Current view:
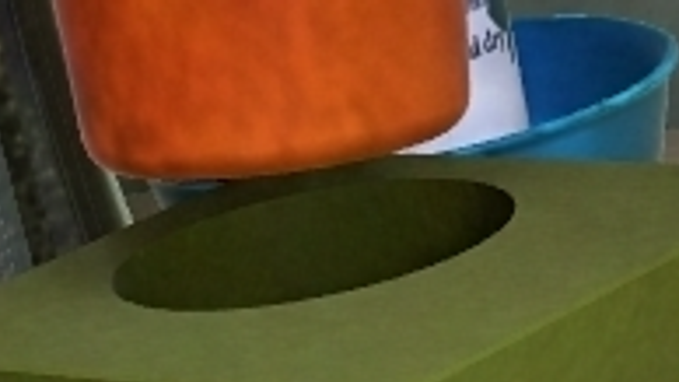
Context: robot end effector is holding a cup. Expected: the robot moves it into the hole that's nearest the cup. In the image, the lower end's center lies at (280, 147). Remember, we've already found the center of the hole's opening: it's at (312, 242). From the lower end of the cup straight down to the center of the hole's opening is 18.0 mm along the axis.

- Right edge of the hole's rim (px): (515, 200)
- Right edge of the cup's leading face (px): (462, 124)
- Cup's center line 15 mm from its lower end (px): (269, 59)
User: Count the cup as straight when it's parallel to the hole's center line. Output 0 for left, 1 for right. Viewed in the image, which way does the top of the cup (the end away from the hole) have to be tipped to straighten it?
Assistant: 0
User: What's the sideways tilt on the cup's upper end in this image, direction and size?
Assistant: Right, 4.4°
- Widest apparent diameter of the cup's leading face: 364 px
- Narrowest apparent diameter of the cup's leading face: 55 px
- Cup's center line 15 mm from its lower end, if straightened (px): (263, 62)
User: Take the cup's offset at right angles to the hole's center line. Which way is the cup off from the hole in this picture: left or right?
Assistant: left
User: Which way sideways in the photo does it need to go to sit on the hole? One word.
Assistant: right
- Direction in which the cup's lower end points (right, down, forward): [0.12, 0.96, 0.24]
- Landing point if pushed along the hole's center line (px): (301, 248)
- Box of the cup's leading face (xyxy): [99, 113, 460, 184]
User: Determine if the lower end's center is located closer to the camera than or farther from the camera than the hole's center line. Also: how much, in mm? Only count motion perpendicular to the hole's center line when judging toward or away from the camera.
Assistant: Can't tell exactly from this view: probably between 10.0 mm closer and 0.0 mm. I'd look again from closer, or from another side.
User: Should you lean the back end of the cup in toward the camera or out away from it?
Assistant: toward
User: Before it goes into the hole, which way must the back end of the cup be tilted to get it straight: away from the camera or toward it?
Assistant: The back end must be tilted 4.7° toward the camera.
